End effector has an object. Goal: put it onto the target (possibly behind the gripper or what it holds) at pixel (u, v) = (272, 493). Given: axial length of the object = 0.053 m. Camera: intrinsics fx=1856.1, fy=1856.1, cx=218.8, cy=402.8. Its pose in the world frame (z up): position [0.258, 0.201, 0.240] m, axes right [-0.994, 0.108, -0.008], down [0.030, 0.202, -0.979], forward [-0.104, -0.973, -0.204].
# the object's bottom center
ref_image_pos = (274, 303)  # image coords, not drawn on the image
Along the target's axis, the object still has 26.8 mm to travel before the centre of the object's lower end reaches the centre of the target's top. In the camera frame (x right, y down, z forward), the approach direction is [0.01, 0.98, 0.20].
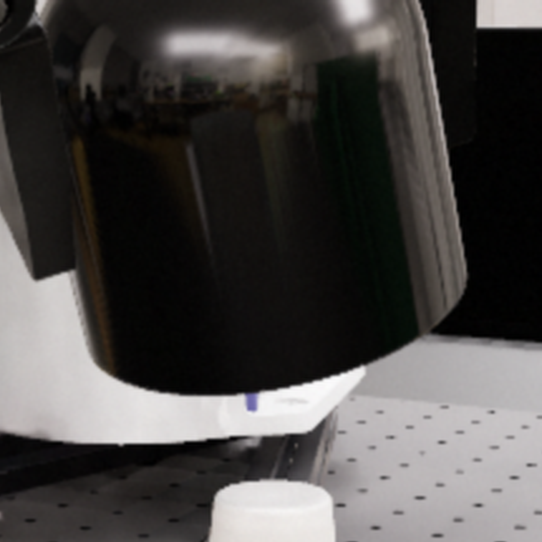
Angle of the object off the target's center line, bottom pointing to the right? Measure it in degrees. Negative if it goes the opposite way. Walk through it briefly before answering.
Bottom at (274, 303)
30 mm back along its center line: (232, 96)
If it were straight, that would be at (274, 81)
The difference has a component of 41.6 px to the left
At about 7.59 px/mm, that's 41.6 / 7.59 = 5.5 mm
Its top leans asin(5.5 / 30) = 11° that way, so its bottom points to the right
Answer: 11

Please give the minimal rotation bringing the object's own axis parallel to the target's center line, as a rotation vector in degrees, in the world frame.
[14, -13, 0]

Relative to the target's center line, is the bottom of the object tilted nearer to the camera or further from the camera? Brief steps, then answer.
If it were straight, the object would be seen about 81° from end-on
It's seen about 66° from end-on
Its top leans 81 - 66 = 15° nearer to the camera, so its bottom points further from the camera
Answer: Further

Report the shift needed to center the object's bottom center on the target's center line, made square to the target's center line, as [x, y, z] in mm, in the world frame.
[0.4, 0.1, 0.0]

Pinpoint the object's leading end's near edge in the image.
(285, 390)

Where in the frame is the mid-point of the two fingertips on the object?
(230, 185)

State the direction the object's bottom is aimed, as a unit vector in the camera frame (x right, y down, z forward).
[0.20, 0.87, 0.45]

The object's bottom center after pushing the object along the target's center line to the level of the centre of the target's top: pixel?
(274, 492)

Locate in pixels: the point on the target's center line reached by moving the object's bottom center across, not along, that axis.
(272, 303)
